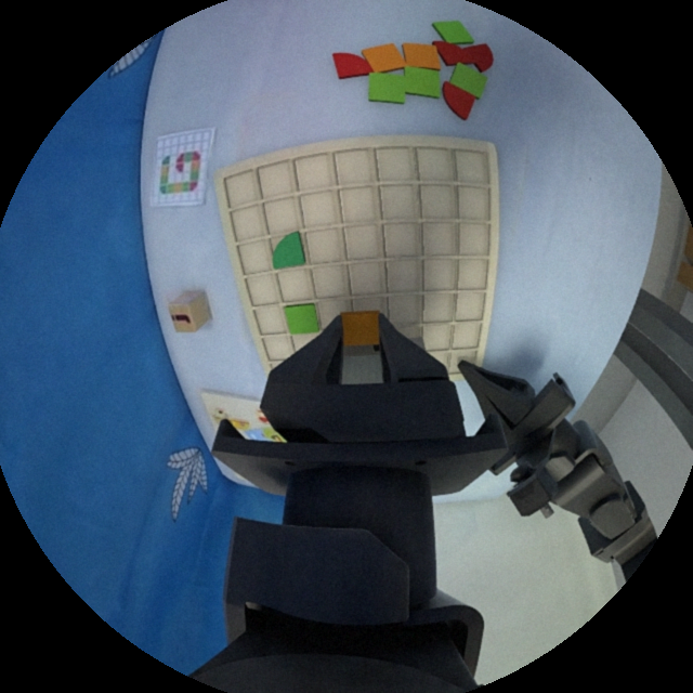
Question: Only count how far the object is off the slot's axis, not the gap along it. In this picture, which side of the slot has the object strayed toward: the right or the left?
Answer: It has strayed toward the left.

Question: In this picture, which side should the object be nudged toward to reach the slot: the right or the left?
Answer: It should be nudged toward the right.

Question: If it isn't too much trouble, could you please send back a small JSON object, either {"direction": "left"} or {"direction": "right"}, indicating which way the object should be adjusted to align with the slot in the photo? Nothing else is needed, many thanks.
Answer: {"direction": "right"}

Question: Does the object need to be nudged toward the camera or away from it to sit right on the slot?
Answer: Away from it

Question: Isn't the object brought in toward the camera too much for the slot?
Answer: Yes

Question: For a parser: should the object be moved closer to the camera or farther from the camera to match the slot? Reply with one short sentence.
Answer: It should be moved farther from the camera.
